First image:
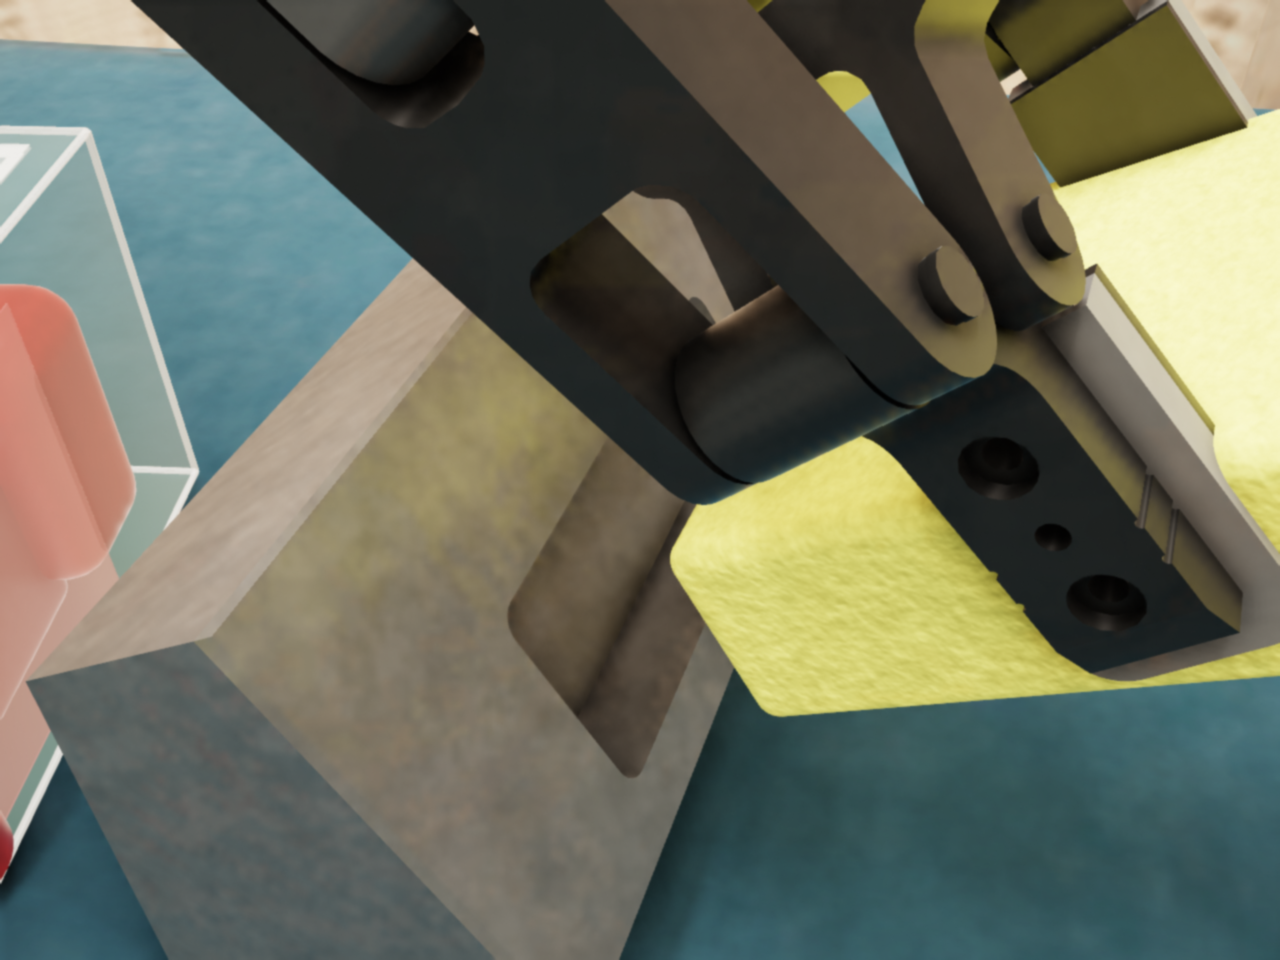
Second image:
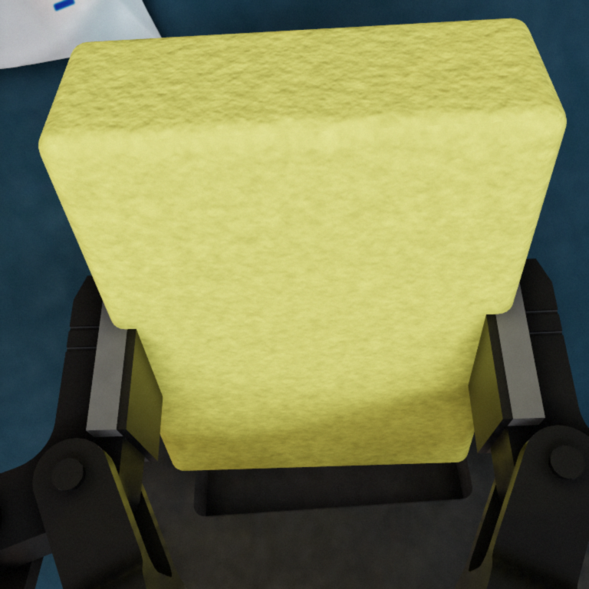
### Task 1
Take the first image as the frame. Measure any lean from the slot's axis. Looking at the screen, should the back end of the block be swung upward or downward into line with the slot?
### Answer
upward

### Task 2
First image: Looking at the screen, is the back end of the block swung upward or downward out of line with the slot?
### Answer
downward

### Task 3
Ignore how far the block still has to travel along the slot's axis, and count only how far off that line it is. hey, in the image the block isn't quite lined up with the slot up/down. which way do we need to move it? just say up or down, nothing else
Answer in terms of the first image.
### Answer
down

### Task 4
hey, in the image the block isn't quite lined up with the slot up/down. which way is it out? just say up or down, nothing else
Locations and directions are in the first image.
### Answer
up

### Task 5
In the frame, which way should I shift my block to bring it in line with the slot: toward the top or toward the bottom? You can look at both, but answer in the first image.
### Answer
bottom

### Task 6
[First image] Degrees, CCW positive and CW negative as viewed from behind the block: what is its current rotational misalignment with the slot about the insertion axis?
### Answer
-2°

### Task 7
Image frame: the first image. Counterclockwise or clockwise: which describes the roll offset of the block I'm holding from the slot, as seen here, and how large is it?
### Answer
Clockwise, 2°.

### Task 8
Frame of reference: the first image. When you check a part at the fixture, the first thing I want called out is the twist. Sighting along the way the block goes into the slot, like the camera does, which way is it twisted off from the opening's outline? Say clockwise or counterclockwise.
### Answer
clockwise
